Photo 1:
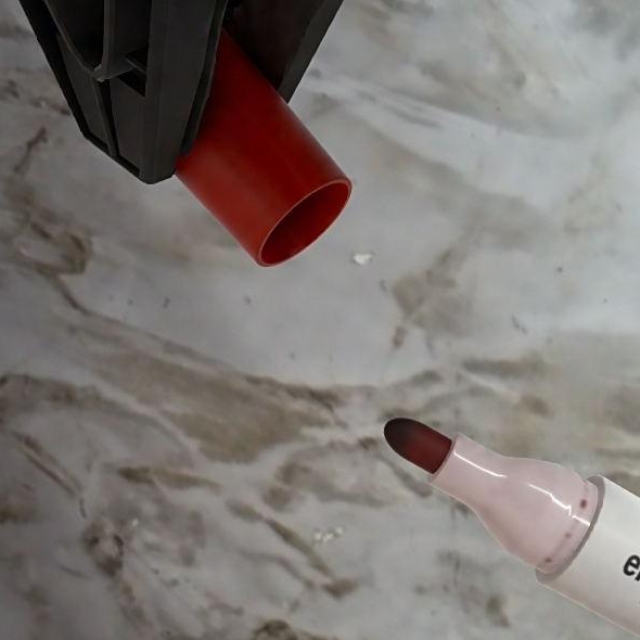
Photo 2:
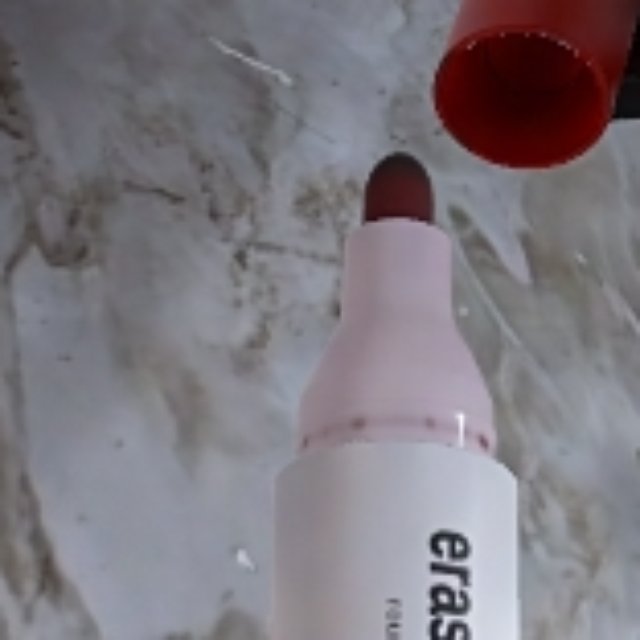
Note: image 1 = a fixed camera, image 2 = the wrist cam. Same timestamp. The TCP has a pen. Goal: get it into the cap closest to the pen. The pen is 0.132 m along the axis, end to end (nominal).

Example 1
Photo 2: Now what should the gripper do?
Tilt the pen's tail end 14° left and 22° closer to the camera, pivoting on its leading end. Shift the pen 7 mm right and 7 mm farther from the camera. Then guide it straight in.
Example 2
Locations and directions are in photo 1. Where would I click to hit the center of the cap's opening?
(305, 223)
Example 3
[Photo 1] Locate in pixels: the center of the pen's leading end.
(385, 424)
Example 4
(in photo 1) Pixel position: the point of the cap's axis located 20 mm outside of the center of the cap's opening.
(410, 344)
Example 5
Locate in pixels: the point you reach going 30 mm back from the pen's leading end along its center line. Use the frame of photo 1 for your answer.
(591, 541)
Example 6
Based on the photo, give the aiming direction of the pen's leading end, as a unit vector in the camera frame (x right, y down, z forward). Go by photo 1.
[-0.85, -0.47, -0.25]
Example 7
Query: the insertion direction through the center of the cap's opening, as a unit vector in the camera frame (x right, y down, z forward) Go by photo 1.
[-0.65, -0.76, 0.04]
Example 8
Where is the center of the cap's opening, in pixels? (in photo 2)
(521, 99)
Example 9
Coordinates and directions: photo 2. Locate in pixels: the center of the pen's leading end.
(399, 155)
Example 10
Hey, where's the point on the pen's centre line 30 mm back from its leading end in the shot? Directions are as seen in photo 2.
(394, 534)
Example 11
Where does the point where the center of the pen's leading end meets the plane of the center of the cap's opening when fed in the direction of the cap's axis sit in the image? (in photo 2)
(458, 15)
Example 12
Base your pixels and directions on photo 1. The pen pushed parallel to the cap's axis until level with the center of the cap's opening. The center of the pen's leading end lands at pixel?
(243, 261)
